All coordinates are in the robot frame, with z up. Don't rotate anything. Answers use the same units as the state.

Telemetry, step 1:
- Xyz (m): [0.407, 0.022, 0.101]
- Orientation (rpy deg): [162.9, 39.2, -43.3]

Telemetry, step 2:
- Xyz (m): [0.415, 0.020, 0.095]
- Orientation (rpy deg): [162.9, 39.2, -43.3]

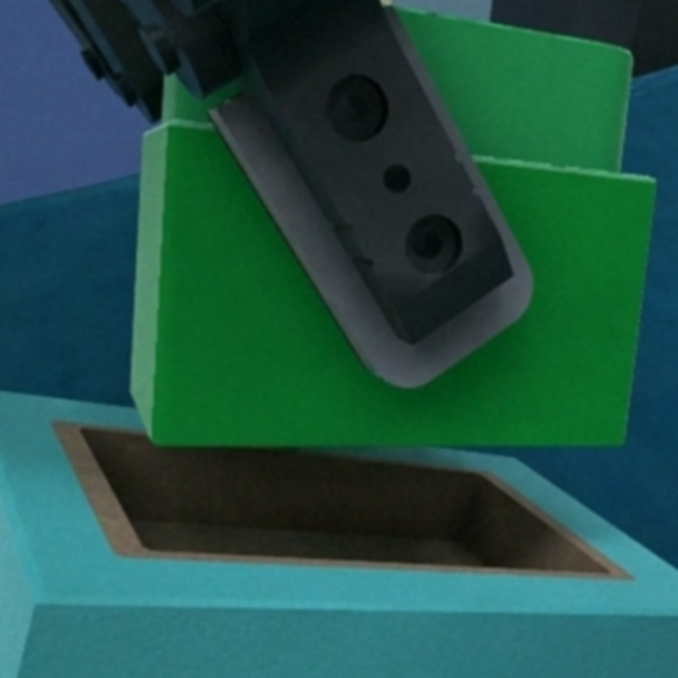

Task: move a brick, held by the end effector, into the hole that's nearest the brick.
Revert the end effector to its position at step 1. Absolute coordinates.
[0.407, 0.022, 0.101]
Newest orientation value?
[162.9, 39.2, -43.3]
